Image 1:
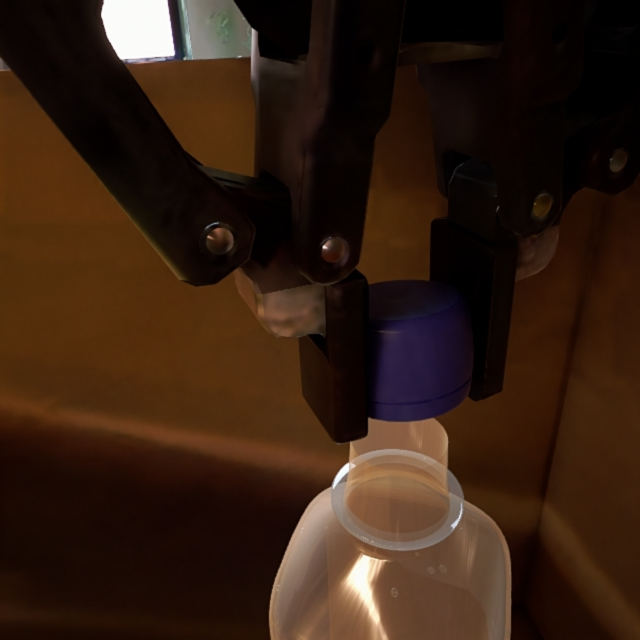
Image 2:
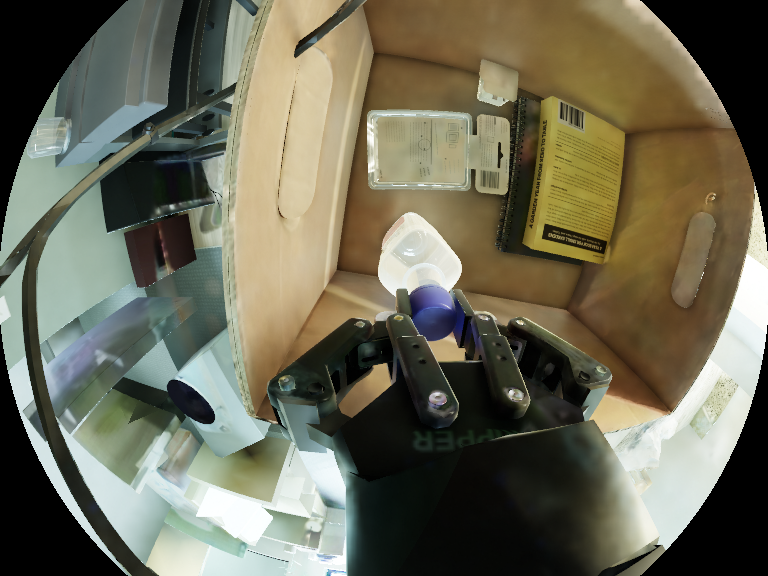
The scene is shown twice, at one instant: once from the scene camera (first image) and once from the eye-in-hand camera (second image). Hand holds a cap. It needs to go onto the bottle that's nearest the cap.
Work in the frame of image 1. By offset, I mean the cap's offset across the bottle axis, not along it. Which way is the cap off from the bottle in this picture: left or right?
right

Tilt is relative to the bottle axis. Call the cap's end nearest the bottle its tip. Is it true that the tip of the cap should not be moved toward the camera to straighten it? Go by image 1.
Yes

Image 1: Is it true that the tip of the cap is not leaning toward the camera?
No

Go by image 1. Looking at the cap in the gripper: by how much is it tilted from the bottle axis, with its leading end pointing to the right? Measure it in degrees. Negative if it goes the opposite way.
5

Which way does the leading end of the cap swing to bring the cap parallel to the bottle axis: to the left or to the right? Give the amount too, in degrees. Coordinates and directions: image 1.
5 deg left

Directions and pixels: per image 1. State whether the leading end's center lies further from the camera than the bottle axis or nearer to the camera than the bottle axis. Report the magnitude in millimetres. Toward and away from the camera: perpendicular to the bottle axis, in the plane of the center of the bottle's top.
0 mm
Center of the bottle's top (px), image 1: [398, 436]
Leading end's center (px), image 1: [403, 389]
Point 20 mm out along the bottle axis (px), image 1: [401, 365]
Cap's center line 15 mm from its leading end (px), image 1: [399, 327]
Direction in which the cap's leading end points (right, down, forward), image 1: [0.11, 0.93, 0.36]
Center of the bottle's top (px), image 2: [426, 294]
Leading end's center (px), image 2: [428, 302]
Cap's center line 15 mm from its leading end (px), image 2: [431, 317]
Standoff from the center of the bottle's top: 14 mm
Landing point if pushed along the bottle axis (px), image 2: [426, 293]
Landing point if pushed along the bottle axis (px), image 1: [401, 437]

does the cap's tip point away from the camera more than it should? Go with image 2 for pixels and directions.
no

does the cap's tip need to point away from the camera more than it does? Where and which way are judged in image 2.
yes
